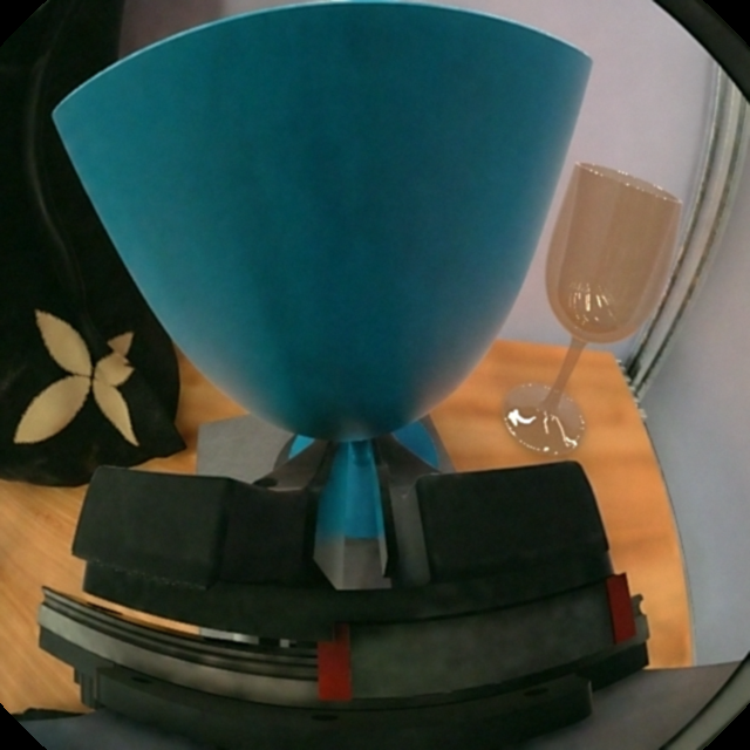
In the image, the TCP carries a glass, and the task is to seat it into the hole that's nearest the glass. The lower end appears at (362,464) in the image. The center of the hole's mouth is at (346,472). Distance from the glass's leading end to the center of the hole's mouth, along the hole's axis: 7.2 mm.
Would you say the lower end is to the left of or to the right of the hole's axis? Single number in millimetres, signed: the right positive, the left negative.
9.1
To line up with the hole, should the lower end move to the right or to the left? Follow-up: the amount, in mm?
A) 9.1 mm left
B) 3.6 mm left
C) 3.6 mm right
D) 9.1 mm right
A
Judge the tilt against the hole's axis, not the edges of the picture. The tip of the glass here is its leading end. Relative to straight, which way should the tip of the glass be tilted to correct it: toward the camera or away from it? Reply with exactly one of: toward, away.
toward
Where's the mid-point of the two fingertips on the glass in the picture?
(357,410)
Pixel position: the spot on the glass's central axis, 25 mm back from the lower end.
(359,443)
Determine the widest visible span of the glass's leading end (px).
149
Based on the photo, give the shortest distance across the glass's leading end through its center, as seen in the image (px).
137
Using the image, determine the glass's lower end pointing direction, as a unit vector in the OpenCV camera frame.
[0.02, 0.60, 0.80]
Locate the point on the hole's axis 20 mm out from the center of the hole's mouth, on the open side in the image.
(341,452)
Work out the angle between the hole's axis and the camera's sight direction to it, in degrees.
30
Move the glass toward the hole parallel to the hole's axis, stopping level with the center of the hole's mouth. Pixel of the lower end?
(363,471)
